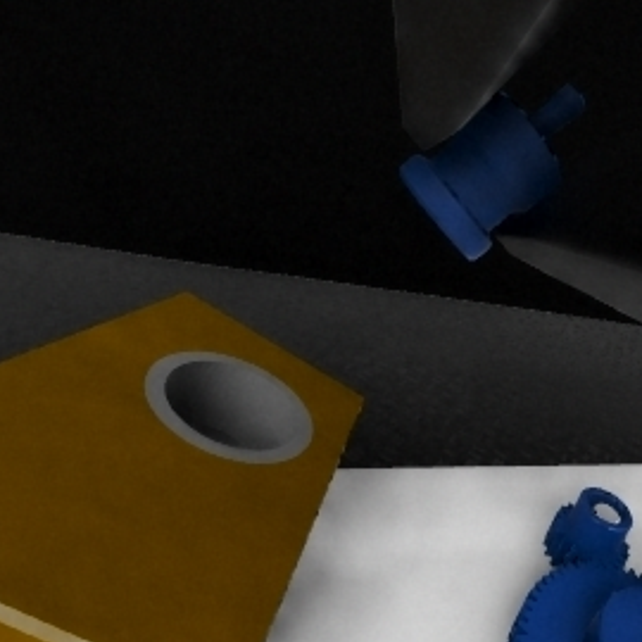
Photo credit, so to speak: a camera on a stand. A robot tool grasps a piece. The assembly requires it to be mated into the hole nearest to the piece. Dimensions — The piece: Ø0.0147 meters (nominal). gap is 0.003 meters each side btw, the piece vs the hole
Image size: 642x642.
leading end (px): [435, 217]
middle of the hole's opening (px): [237, 402]
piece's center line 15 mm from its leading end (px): [529, 137]
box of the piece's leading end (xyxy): [396, 170, 472, 262]
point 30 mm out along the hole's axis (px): [336, 243]
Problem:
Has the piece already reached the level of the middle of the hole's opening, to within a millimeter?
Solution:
no
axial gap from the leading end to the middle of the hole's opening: 41.7 mm
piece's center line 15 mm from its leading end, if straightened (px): [505, 113]
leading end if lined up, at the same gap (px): [379, 174]
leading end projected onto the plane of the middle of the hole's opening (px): [275, 458]
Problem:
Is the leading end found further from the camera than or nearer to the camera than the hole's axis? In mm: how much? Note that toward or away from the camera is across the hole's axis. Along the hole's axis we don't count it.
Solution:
8.0 mm nearer
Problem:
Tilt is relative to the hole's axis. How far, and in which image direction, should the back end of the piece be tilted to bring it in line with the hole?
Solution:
15° to the left
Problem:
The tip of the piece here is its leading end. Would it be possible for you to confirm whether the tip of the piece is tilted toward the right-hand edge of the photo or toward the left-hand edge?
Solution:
It is tilted toward the left-hand edge.
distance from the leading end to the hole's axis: 12.1 mm
